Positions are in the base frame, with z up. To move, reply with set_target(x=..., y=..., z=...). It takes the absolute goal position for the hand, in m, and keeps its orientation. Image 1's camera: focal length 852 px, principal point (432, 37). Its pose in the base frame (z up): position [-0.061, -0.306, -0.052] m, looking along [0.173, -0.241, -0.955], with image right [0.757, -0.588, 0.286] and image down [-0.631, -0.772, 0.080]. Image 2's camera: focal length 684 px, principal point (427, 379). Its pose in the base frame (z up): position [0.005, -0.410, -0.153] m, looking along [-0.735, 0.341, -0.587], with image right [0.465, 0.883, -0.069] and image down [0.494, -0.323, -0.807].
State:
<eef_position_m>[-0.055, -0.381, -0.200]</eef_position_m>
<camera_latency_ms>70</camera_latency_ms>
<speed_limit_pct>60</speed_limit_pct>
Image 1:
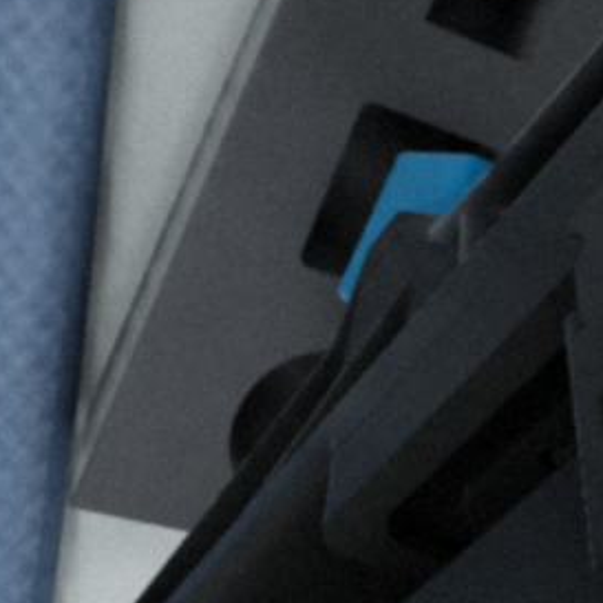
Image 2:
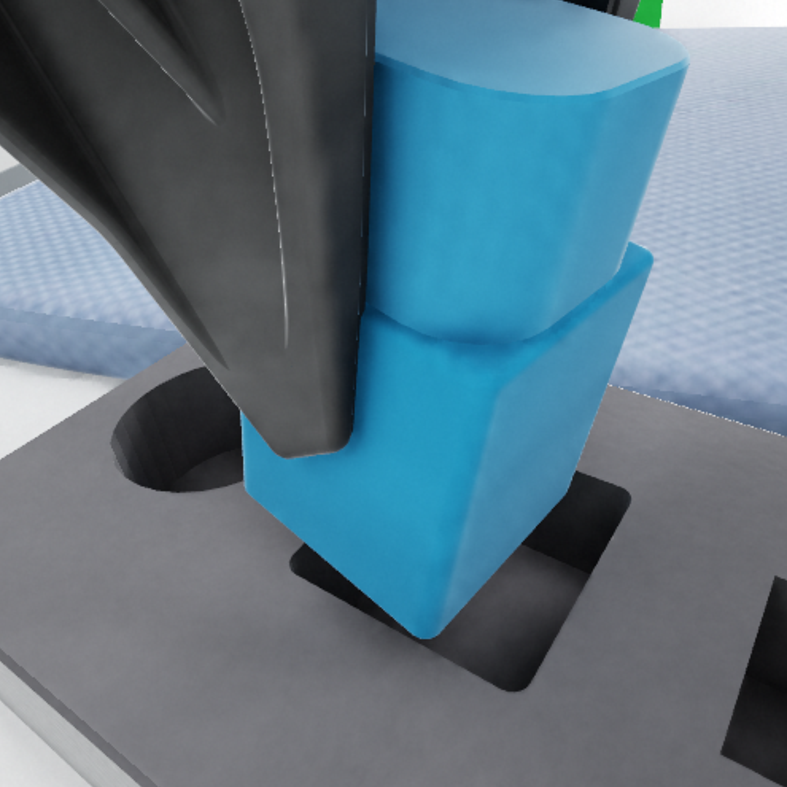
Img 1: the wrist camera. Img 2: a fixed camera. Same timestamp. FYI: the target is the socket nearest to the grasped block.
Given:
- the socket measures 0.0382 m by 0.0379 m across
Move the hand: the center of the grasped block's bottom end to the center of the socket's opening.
set_target(x=-0.053, y=-0.374, z=-0.211)

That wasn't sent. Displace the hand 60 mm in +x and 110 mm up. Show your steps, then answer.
Now at [-0.055, -0.381, -0.200]
Move by [0.060, 0.000, 0.110]
x: -0.055 + 0.060 = 0.005
y: -0.381 + 0.000 = -0.381
z: -0.200 + 0.110 = -0.090
So: set_target(x=0.005, y=-0.381, z=-0.090)
